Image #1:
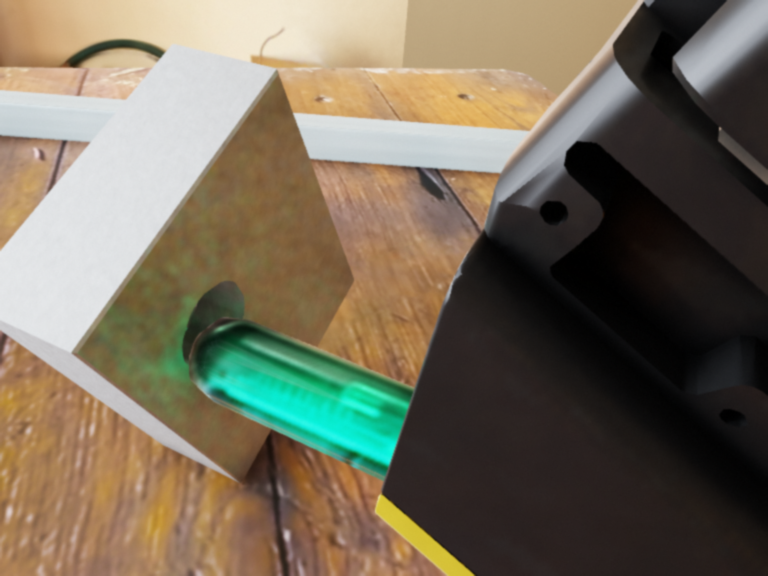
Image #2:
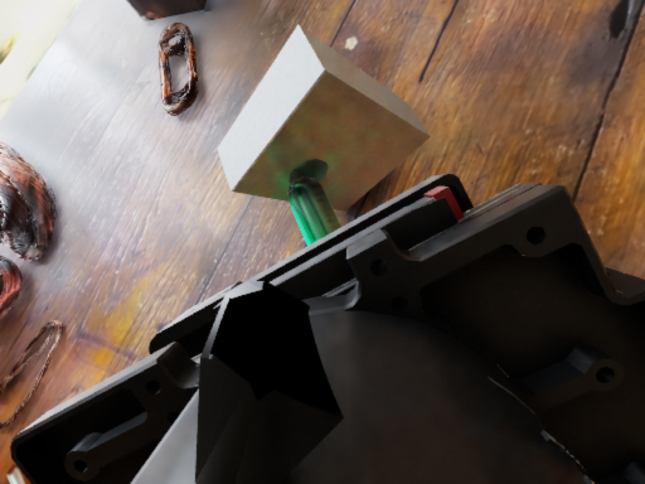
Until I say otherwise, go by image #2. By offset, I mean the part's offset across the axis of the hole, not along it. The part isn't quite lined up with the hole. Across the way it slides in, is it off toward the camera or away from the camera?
away

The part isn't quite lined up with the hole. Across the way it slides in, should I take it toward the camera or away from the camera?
toward

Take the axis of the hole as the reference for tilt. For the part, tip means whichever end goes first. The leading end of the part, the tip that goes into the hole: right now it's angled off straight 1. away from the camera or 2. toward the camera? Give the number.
2

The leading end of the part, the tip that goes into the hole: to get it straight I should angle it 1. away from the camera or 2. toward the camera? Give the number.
1

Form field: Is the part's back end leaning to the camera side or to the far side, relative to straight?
The back end leans 2° to the far side.

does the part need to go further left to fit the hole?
no

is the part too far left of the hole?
yes
